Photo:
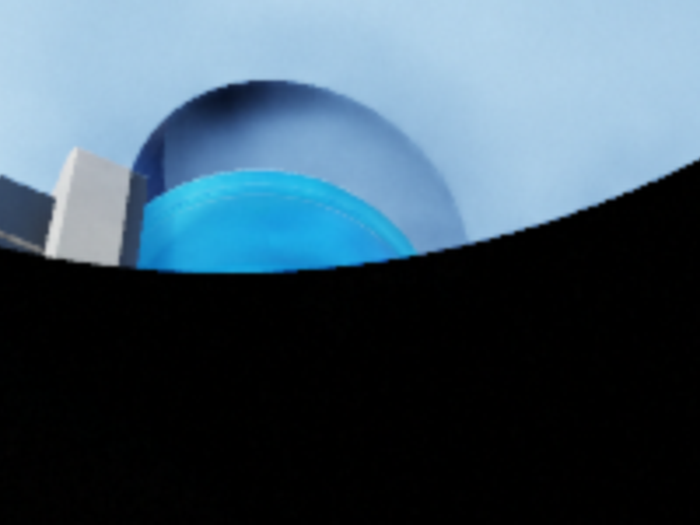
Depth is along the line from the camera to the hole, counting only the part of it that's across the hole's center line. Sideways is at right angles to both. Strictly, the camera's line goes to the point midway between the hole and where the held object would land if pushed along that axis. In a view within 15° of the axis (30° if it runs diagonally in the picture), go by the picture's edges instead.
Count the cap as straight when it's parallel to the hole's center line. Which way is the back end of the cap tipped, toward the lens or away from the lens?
Toward the lens
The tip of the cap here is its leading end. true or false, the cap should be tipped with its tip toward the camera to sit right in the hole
true
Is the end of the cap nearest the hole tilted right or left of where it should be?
left
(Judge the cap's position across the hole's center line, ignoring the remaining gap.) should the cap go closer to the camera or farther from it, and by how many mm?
closer to the camera, 2.7 mm
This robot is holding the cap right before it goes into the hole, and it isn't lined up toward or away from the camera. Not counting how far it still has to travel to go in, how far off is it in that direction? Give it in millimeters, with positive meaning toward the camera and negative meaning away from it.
-2.7 mm
